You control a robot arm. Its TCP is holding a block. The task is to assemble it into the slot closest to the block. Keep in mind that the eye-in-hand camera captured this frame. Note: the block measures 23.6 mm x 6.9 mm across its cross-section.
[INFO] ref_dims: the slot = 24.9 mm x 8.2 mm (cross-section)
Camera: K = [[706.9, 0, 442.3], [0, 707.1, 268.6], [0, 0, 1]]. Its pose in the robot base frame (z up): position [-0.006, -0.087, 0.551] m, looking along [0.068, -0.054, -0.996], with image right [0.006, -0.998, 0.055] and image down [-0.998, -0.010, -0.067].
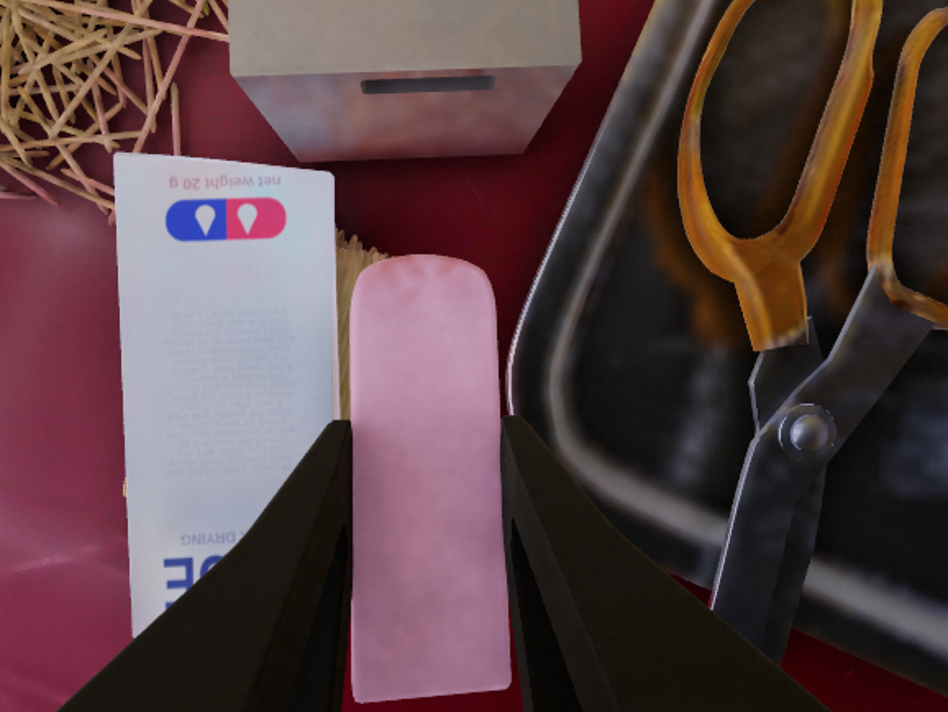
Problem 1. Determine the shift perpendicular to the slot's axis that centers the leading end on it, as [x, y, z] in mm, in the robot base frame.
[0.2, -3.0, -11.3]

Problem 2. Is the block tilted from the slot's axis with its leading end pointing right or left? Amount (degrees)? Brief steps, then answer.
Leading end at (421, 256)
50 mm back along its center line: (429, 575)
If it were straight, that would be at (435, 564)
The difference has a component of 6.0 px left
At about 6.33 px/mm, that's 6.0 / 6.33 = 0.9 mm
Its tail end leans asin(0.9 / 50) = 1° that way, so its leading end points right
Answer: 1° right

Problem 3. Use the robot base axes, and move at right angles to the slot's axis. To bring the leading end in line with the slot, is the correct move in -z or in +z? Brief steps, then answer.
Move right ≈ 2.6 mm, along [0.05, -1.00, 0.04]
Move away from the camera ≈ 11.4 mm, along [0.00, -0.04, -1.00]
z: 2.6 × 0.04 + 11.4 × -1.0 = -11.3 mm
Answer: -z

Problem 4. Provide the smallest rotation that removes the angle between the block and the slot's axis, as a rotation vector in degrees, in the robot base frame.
[0, -6, 1]

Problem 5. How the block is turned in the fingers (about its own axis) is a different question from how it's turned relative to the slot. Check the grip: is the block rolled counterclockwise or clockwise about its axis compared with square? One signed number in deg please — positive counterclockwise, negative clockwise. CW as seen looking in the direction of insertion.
-7

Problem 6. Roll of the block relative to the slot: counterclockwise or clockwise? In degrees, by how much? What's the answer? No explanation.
7° clockwise

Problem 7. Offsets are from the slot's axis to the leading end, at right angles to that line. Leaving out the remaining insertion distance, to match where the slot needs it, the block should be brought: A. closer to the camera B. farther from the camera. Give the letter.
B

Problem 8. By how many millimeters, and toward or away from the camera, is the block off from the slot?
11.4 mm toward the camera.

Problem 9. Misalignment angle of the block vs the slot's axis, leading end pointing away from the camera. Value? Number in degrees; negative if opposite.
6

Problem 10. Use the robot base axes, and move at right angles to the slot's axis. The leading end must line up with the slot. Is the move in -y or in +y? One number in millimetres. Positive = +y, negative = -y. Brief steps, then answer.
Move right ≈ 2.6 mm, along [0.05, -1.00, 0.04]
Move away from the camera ≈ 11.4 mm, along [0.00, -0.04, -1.00]
y: 2.6 × -1.0 + 11.4 × -0.04 = -3.1 mm
Answer: -3.1

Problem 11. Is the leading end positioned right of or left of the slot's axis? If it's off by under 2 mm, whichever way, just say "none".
Left

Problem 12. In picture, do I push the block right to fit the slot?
Yes
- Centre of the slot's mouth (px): (428, 85)
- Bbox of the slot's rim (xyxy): [359, 75, 497, 94]
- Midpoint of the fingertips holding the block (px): (427, 447)
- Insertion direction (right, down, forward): [-0.05, -1.00, 0.06]
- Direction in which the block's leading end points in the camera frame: [-0.03, -0.98, 0.18]
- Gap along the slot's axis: 32.8 mm
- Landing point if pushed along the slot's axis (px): (413, 63)
